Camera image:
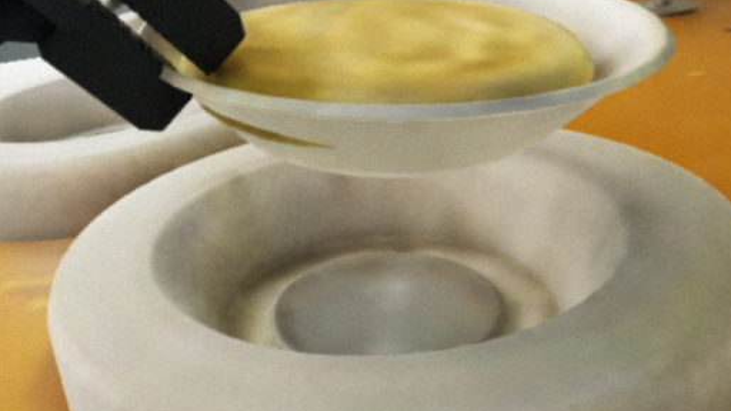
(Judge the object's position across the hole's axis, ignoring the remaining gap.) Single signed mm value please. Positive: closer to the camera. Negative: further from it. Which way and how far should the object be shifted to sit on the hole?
6
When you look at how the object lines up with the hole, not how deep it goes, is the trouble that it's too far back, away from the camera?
Yes
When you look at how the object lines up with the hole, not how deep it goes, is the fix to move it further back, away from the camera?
No
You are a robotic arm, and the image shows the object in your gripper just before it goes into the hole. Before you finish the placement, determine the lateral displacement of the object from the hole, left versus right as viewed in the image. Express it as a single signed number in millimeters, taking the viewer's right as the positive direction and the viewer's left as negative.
+3 mm
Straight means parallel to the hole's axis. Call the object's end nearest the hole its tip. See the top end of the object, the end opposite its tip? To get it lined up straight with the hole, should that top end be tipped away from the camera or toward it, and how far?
Away from the camera, 3 degrees.
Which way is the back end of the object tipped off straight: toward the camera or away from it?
The back end is tipped toward the camera.
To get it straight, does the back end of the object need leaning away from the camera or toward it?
Away from the camera
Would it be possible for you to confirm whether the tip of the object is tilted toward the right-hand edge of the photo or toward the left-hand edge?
It is tilted toward the left-hand edge.
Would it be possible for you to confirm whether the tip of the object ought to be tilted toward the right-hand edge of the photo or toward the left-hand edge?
It ought to be tilted toward the right-hand edge.
